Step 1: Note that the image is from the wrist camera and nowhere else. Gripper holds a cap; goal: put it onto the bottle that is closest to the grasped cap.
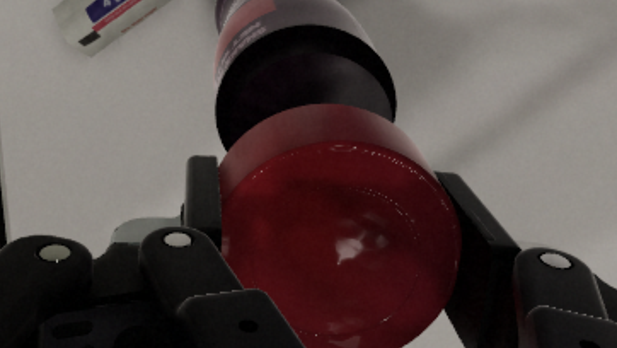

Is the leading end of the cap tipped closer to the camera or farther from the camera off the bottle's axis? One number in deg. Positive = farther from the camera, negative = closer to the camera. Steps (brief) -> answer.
If it were straight, the cap would be seen about 33° from end-on
It's seen about 30° from end-on
Its tail end leans 33 - 30 = 3° closer to the camera, so its leading end points farther from the camera
=> 3
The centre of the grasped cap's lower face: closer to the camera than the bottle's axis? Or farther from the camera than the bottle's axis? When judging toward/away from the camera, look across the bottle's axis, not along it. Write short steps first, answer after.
Leading end at [321, 209], bottle at [311, 129]
Gap along the axis ≈ 32.7 mm
Pushed straight on, it lands at [303, 141]
Its miss has a component of 9.5 px farther from the camera
Scale that way ≈ 3.48 px/mm
Offset = 9.5 / 3.48 = 2.7 mm
=> farther
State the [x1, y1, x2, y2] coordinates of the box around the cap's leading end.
[207, 102, 435, 308]
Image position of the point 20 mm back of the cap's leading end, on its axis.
[335, 261]
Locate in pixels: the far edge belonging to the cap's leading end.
[349, 304]
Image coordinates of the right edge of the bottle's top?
[391, 107]
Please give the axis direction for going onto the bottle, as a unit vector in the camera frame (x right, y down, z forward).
[-0.03, -0.32, 0.95]
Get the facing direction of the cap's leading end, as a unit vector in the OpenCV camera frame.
[-0.01, -0.26, 0.96]
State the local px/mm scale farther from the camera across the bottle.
3.5
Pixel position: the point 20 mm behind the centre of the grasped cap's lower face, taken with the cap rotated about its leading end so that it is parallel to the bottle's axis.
[337, 266]
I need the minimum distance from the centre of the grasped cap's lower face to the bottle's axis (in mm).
4.1 mm
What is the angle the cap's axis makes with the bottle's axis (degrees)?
3°
